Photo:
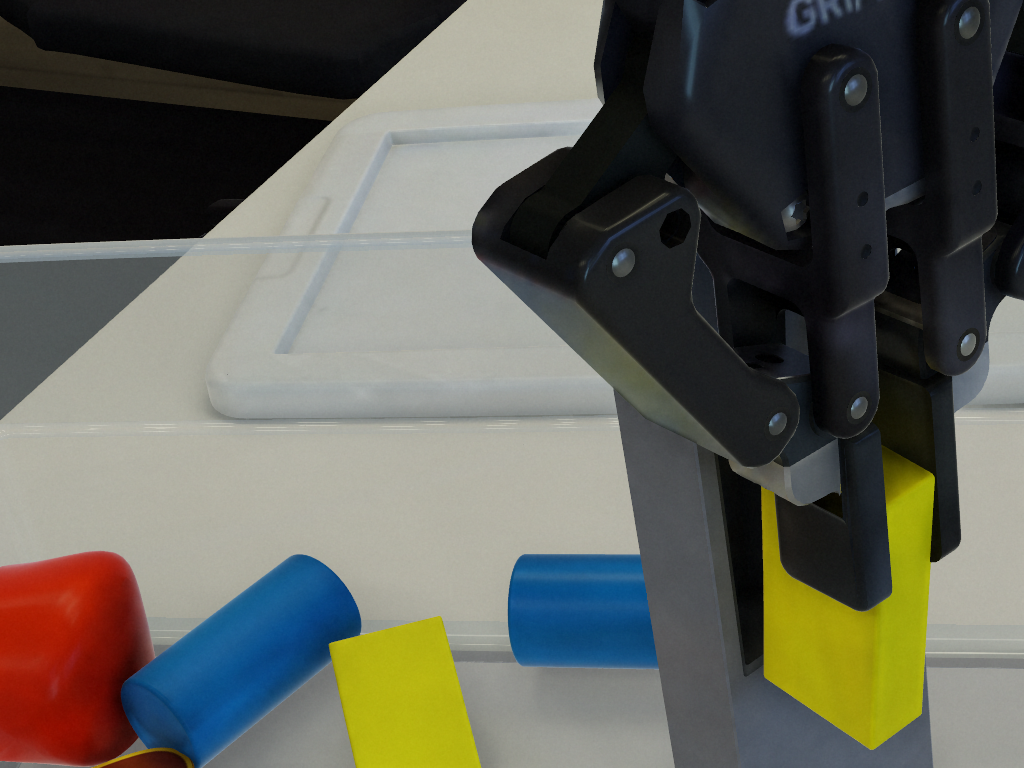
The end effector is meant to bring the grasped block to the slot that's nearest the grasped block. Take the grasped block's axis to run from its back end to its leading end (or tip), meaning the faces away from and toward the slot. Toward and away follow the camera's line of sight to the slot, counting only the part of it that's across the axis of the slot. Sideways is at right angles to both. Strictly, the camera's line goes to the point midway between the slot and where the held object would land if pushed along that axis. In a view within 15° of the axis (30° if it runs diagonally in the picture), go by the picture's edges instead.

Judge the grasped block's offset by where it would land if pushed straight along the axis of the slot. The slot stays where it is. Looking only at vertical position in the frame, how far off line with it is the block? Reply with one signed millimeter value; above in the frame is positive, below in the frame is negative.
-2.7 mm

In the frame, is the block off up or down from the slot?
down

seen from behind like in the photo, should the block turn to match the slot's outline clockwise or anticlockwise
anticlockwise

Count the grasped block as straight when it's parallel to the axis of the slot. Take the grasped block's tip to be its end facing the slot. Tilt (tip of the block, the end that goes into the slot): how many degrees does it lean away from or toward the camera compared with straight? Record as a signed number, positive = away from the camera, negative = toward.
-4°

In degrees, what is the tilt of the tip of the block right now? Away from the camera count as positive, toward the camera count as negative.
-4°

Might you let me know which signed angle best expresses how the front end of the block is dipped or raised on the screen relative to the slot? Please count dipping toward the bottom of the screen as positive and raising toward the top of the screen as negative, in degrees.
-3°
